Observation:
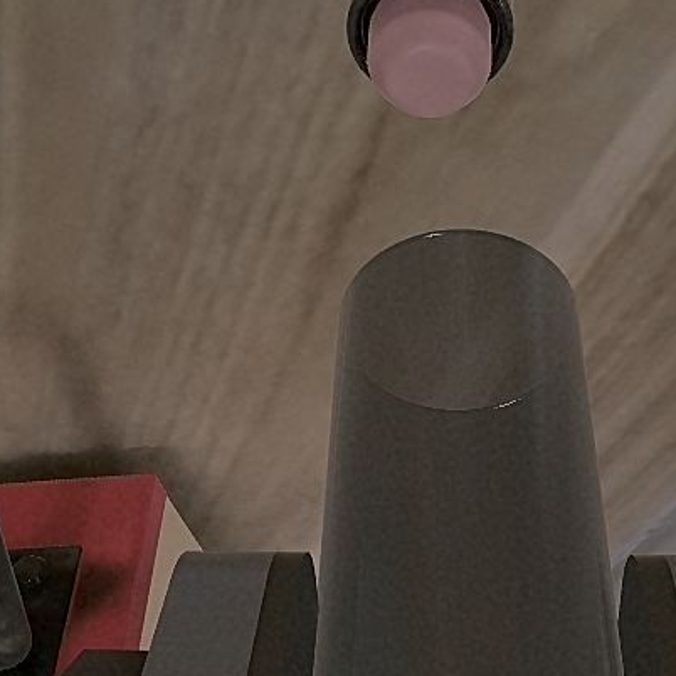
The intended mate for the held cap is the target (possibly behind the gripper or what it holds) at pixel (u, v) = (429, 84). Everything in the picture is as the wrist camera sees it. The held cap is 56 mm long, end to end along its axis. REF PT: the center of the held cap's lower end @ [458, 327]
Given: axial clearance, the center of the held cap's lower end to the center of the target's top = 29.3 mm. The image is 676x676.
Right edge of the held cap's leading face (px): [578, 327]
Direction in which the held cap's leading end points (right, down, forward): [0.00, -0.73, 0.69]
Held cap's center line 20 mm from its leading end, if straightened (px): [457, 554]
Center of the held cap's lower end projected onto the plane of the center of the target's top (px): [459, 78]
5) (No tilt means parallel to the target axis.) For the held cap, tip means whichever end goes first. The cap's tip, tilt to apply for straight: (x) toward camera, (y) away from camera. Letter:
x
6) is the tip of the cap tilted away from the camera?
yes
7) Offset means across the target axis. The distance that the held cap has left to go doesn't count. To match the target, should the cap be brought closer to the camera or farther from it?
Farther
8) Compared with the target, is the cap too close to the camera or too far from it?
Too close
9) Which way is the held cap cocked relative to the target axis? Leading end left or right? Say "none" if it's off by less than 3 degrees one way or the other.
none
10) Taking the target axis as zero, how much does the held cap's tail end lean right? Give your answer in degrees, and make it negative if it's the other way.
1
